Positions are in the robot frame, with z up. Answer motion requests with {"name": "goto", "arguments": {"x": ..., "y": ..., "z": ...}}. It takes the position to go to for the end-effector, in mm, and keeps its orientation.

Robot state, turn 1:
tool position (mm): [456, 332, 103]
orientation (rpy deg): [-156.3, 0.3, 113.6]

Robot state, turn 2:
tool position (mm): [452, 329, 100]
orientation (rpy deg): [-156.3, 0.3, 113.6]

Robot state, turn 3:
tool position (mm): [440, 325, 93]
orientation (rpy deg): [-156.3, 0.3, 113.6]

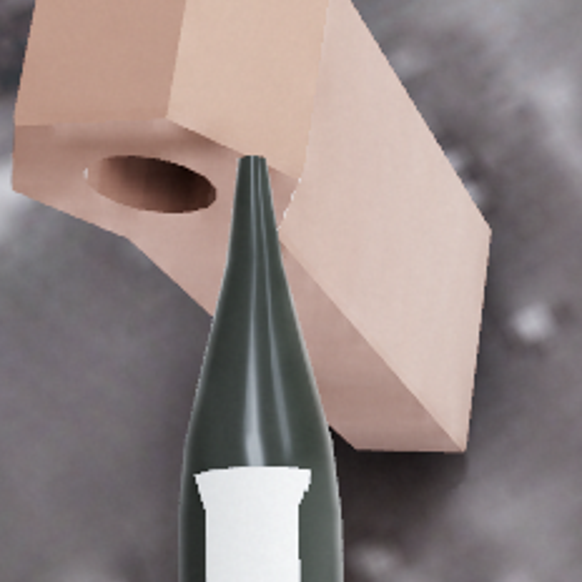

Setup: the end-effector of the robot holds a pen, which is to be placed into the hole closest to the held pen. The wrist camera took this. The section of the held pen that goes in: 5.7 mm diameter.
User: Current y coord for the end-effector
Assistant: 325 mm

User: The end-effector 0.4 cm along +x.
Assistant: {"name": "goto", "arguments": {"x": 444, "y": 325, "z": 93}}
